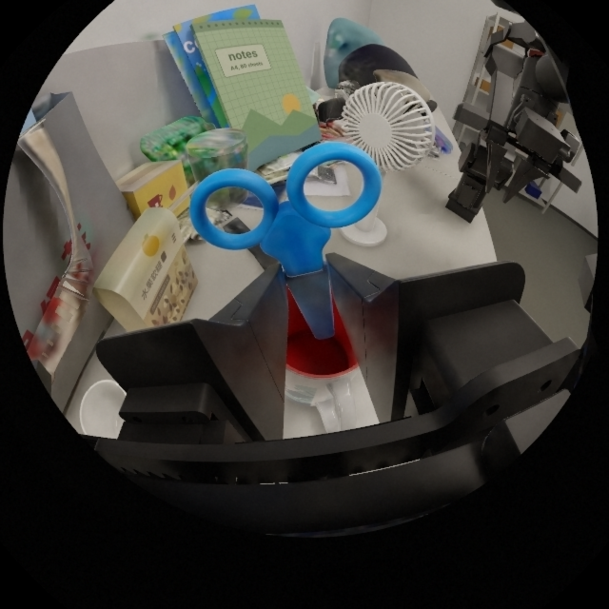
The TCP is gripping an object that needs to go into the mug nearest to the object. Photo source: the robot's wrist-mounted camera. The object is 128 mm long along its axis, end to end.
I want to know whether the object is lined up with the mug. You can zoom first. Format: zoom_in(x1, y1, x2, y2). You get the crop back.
zoom_in(190, 220, 410, 440)
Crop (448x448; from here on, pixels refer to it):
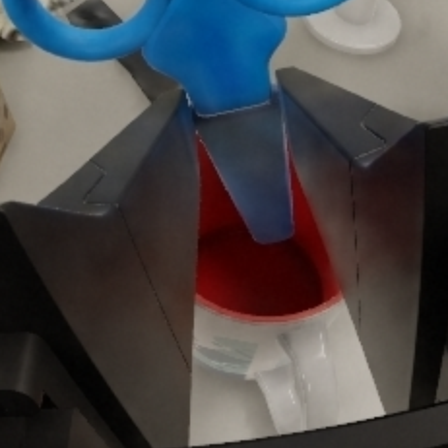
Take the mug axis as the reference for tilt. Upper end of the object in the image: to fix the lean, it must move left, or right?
right
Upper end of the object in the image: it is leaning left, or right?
left
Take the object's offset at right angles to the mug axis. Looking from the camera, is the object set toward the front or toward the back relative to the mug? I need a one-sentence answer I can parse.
It is set toward the front.
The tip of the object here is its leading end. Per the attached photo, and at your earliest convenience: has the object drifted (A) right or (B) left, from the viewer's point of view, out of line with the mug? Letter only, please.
A
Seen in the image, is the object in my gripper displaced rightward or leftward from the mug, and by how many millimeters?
Rightward, 5 mm
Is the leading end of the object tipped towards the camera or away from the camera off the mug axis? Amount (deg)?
6° away
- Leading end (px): (274, 235)
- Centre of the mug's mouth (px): (265, 206)
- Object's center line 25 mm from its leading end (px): (264, 200)
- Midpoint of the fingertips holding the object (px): (226, 104)
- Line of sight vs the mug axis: 30°
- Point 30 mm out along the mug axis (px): (276, 155)
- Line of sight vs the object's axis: 24°
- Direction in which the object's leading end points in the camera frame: [0.19, 0.50, 0.85]
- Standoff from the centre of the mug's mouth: 1 mm
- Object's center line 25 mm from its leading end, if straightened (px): (285, 196)
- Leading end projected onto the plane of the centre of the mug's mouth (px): (274, 236)
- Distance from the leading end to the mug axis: 11 mm
